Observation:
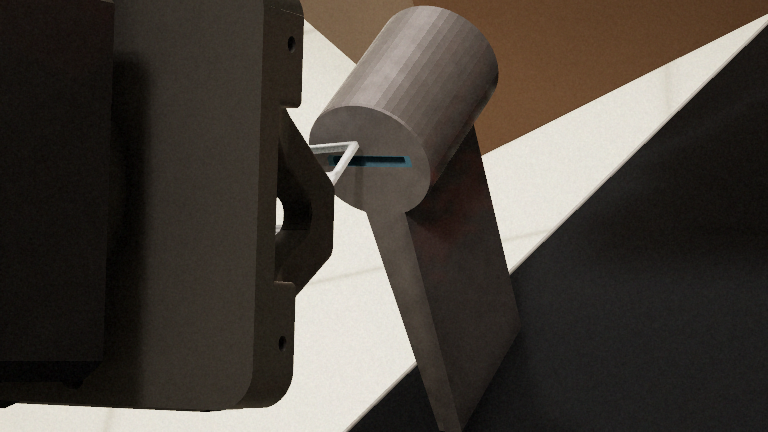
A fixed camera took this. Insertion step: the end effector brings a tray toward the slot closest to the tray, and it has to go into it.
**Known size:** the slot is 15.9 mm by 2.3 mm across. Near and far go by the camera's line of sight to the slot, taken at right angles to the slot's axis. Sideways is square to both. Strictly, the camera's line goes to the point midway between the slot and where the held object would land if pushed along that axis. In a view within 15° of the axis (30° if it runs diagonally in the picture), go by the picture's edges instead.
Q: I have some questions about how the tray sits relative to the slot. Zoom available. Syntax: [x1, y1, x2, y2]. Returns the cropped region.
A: [180, 50, 450, 320]
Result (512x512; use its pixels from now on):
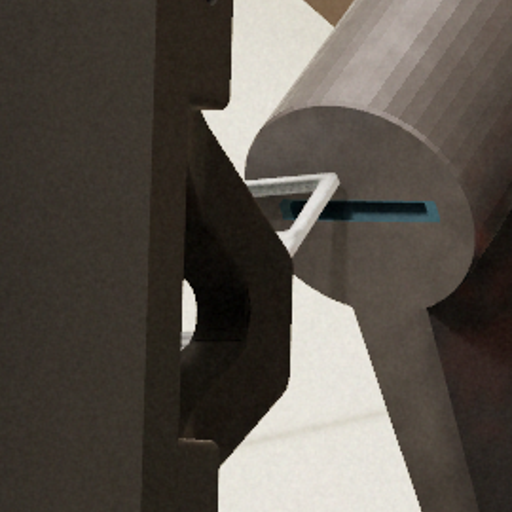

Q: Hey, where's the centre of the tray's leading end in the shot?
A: [278, 181]

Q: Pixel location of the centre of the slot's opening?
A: [358, 210]

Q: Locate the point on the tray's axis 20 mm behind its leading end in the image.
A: [201, 296]

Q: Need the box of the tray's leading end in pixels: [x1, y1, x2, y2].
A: [216, 171, 341, 191]

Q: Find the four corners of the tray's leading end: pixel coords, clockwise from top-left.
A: [216, 181], [336, 171], [341, 181], [220, 191]

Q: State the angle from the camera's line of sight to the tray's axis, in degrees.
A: 44°

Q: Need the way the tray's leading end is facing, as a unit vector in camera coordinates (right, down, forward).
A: [0.37, -0.60, 0.71]

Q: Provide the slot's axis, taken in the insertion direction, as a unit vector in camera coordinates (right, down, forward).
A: [0.38, -0.57, 0.73]

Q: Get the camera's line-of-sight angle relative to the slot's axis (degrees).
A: 43°

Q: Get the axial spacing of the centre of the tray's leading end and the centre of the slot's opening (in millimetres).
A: 2.1 mm

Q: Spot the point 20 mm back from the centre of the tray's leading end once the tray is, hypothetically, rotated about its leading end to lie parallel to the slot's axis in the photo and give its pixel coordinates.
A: [199, 291]

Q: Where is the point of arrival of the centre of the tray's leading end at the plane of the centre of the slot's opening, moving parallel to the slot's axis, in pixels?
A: [286, 170]

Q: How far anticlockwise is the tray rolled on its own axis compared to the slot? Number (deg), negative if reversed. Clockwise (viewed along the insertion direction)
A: 6

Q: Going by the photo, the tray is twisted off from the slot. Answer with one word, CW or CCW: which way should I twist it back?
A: CW

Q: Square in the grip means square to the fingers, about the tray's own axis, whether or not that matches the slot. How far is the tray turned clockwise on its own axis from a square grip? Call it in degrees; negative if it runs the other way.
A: -6

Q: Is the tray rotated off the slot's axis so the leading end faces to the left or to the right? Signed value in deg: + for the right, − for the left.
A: -1
